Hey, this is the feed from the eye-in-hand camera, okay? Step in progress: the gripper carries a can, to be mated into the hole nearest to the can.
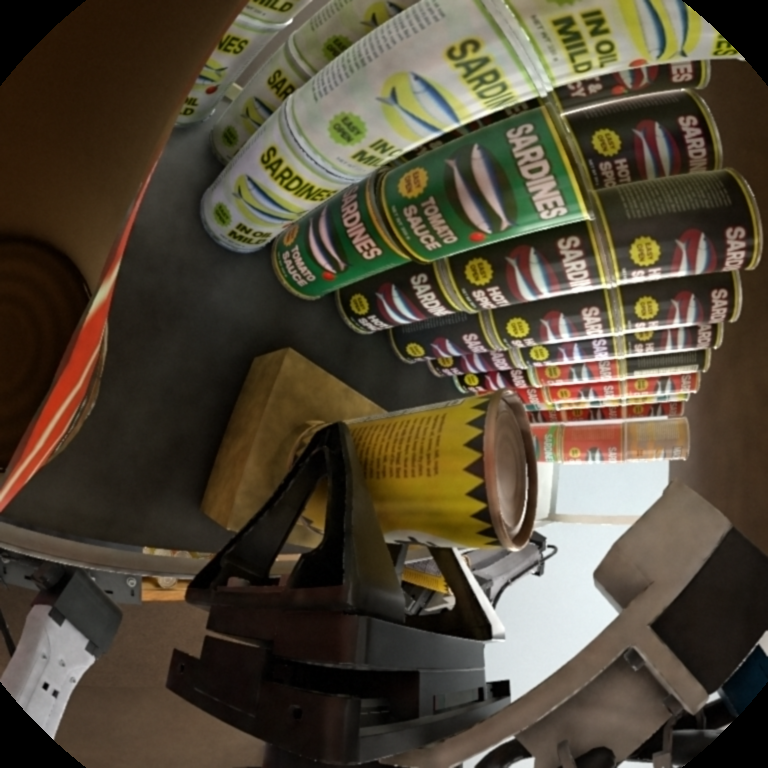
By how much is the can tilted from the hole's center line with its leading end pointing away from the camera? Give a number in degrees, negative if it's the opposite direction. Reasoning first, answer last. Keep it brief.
Leading end at (331, 479)
50 mm back along its center line: (423, 476)
If it were straight, that would be at (420, 493)
The difference has a component of 1.8 px away from the camera
At about 1.48 px/mm, that's 1.8 / 1.48 = 1.2 mm
Its back end leans asin(1.2 / 50) = 1° that way, so its leading end points towards the camera
So: -1
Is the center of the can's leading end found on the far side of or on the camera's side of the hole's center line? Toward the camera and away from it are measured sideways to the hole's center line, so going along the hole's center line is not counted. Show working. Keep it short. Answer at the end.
Leading end at (331, 479), hole at (316, 474)
Gap along the axis ≈ 15.8 mm
Pushed straight in, it lands at (311, 475)
Its miss has a component of 4.2 px towards the camera
Scale that way ≈ 1.55 px/mm
Offset = 4.2 / 1.55 = 2.7 mm
So: Camera's side
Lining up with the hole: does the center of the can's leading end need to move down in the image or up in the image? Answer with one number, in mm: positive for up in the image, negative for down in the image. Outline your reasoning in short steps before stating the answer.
Leading end at (331, 479), hole at (316, 474)
Gap along the axis ≈ 15.8 mm
Pushed straight in, it lands at (311, 475)
Its miss has a component of 2.2 px down in the image
Scale that way ≈ 1.95 px/mm
Offset = 2.2 / 1.95 = 1.1 mm
So: 1.1
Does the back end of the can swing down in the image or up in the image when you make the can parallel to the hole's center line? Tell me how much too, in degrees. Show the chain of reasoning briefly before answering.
Leading end at (331, 479)
50 mm back along its center line: (423, 476)
If it were straight, that would be at (420, 493)
The difference has a component of 18.0 px up in the image
At about 2.65 px/mm, that's 18.0 / 2.65 = 6.8 mm
Its back end leans asin(6.8 / 50) = 8° that way, so its leading end points down in the image
So: Down, 8°
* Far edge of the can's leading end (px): (369, 485)
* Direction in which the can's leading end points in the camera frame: [-0.79, 0.20, 0.58]
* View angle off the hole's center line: 38°
